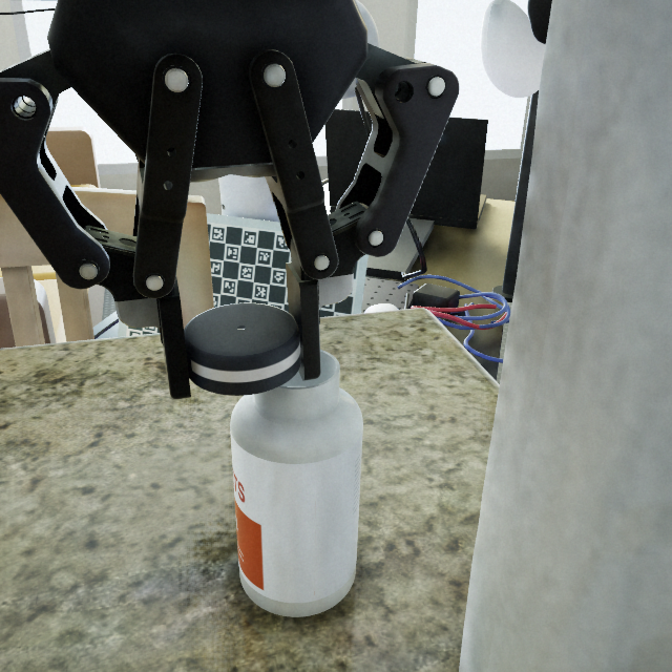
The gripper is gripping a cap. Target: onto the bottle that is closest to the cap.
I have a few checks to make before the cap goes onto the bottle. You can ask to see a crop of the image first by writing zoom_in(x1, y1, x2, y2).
zoom_in(20, 170, 390, 540)
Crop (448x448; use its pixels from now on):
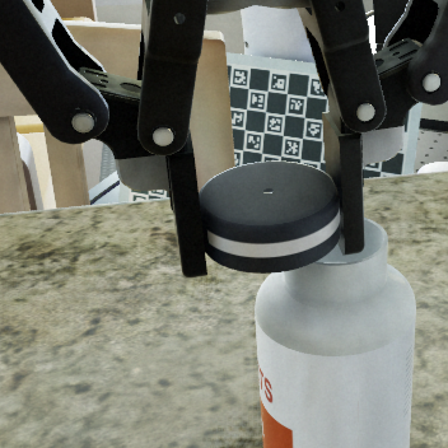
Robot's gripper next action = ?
Swing the cap's back end 2° to the far side, pivoting on its bottom. Move the cap 18.6 mm right and 6.8 mm to the far side. Then push it straight on.
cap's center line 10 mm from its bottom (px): (269, 204)
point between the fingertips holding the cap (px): (272, 251)
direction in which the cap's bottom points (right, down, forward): [0.00, 0.87, 0.49]
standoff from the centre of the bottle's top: 5.5 mm
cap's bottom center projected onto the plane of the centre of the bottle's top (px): (272, 251)
